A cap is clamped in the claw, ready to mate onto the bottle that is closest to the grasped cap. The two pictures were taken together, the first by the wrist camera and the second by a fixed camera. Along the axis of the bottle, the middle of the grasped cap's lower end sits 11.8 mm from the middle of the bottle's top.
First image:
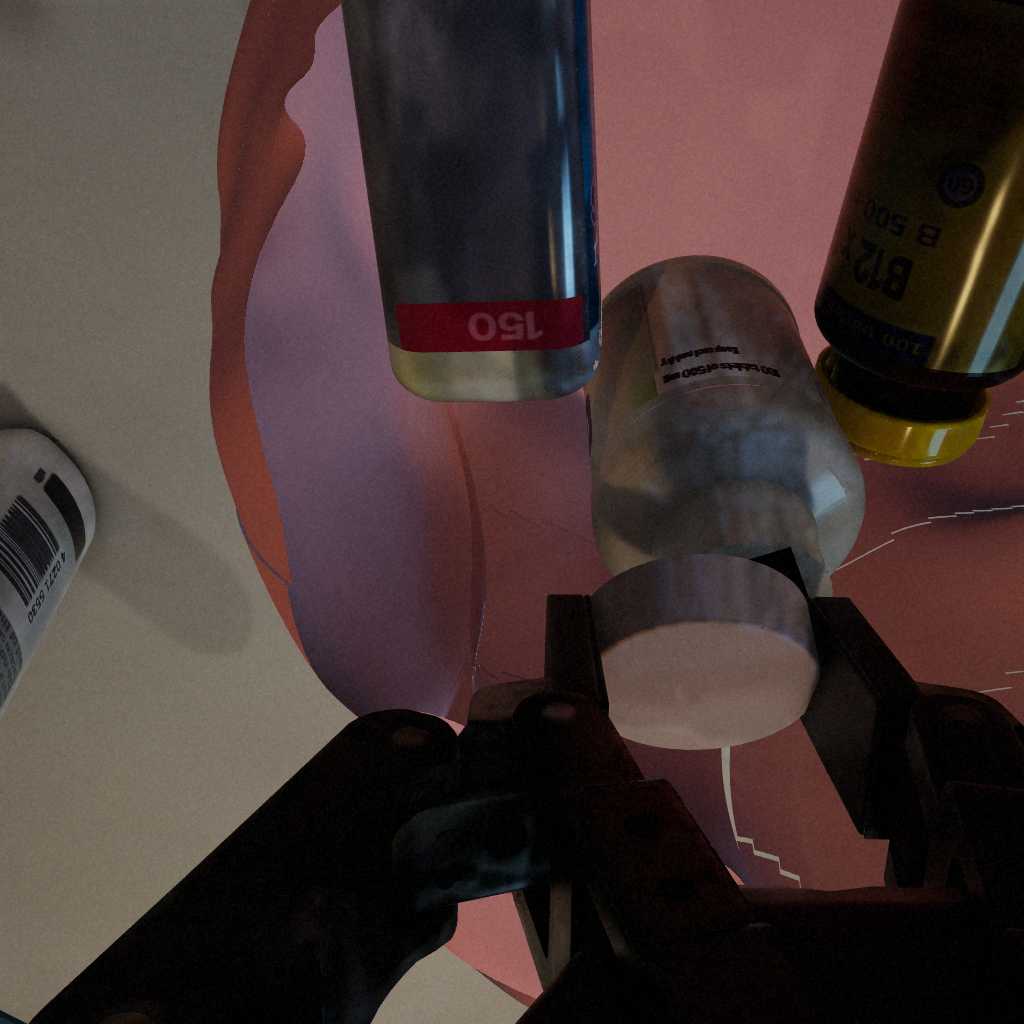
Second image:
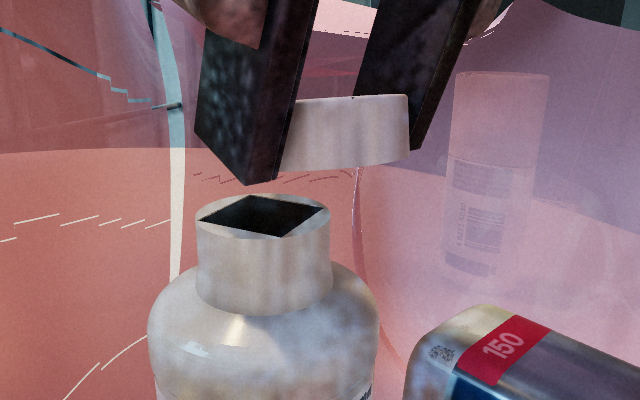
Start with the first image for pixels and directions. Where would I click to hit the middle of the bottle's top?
(748, 603)
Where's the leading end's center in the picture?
(692, 626)
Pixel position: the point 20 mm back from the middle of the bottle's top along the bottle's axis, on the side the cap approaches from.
(769, 686)
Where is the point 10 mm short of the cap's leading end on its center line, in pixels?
(697, 676)
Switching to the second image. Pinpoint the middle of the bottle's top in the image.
(263, 213)
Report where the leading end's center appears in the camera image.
(322, 159)
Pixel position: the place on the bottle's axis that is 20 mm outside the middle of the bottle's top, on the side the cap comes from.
(261, 125)
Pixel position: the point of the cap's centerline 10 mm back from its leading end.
(319, 114)
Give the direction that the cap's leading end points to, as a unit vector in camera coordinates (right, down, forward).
[0.07, 0.98, 0.18]
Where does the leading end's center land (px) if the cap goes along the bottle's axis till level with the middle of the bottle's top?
(322, 208)
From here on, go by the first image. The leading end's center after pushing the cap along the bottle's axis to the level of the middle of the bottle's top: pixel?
(684, 579)
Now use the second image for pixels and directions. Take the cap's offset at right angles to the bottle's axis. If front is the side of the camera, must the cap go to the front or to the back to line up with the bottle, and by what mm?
To the front, 2.9 mm.
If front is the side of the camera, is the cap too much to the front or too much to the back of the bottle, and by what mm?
Too much to the back, 2.9 mm.
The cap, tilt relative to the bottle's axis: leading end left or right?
right
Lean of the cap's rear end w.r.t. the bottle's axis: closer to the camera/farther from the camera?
farther
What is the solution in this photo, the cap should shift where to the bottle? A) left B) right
A
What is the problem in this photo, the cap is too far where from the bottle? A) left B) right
B
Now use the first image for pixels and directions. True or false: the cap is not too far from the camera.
True
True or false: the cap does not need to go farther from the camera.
False
